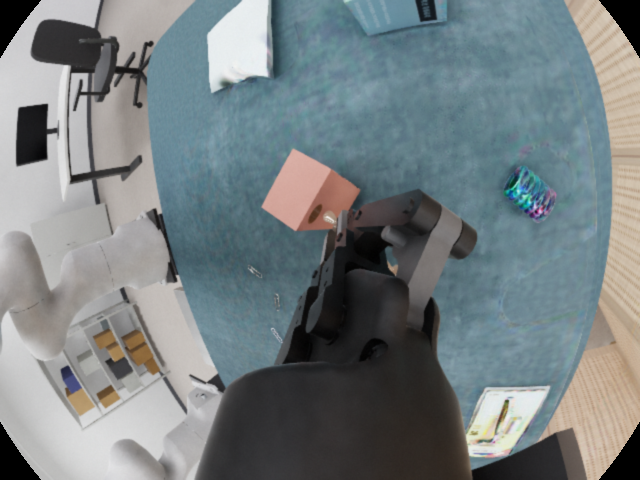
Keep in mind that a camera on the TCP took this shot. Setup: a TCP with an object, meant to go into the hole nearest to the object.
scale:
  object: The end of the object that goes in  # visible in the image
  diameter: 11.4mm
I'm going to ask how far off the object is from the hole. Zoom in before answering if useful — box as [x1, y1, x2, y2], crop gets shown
[270, 140, 370, 240]
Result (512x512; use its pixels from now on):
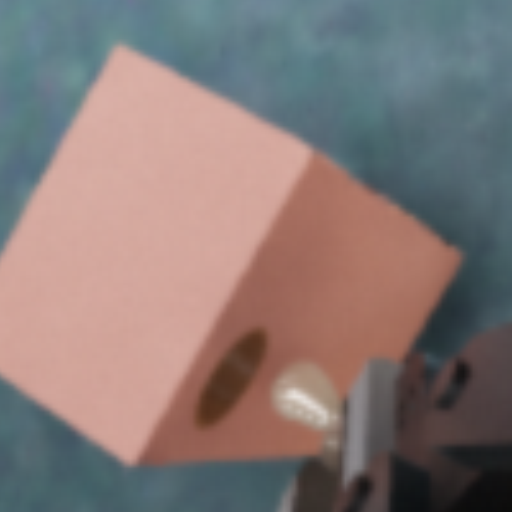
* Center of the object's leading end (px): [284, 378]
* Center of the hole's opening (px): [231, 379]
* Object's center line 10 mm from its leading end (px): [337, 421]
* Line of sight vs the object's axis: 69°
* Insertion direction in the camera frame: [-0.80, -0.55, 0.26]
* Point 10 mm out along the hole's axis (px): [288, 415]
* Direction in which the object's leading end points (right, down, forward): [-0.72, -0.62, 0.32]
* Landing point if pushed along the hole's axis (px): [244, 352]
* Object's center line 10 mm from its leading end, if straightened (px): [342, 415]

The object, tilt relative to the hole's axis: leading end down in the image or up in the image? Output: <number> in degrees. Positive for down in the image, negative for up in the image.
-6

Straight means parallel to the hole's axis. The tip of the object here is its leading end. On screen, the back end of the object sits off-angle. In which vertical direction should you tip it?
Up

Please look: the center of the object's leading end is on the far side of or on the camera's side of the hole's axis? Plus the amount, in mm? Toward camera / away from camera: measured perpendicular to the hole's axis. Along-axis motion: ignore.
Can't tell exactly from this view: probably between 4.0 mm to the camera's side and 6.0 mm to the far side. A closer look or another angle would help.

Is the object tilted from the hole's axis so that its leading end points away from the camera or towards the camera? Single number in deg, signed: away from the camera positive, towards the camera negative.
4
